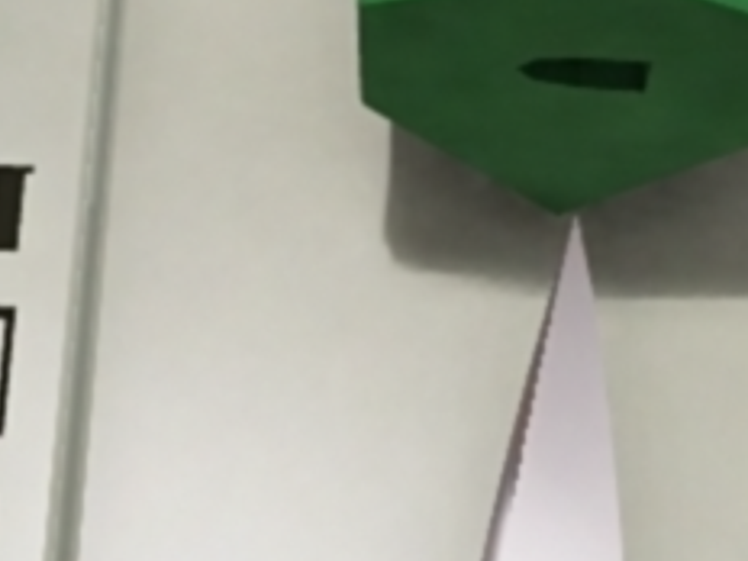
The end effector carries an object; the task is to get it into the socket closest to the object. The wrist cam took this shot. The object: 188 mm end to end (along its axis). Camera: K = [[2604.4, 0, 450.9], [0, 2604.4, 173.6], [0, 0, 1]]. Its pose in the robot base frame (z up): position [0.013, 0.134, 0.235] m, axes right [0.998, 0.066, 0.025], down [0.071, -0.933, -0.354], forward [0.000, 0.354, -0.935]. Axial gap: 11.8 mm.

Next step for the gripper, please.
Swing the object's back end 4° away from the viewer, pivoting on its leading end. Then slide it straight in.

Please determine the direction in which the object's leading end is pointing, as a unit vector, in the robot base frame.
[0.03, 1.00, -0.07]

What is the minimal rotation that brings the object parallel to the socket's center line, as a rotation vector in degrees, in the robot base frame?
[4, 0, 2]

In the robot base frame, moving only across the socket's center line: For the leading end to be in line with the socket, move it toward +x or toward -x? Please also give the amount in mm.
0 mm
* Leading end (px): [576, 217]
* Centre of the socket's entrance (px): [581, 72]
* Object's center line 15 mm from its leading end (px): [562, 398]
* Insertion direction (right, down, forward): [0.07, -0.93, 0.35]
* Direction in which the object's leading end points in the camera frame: [0.09, -0.90, 0.42]
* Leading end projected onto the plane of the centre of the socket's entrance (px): [584, 77]
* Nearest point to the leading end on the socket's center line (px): [574, 212]
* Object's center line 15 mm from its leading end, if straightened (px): [567, 402]
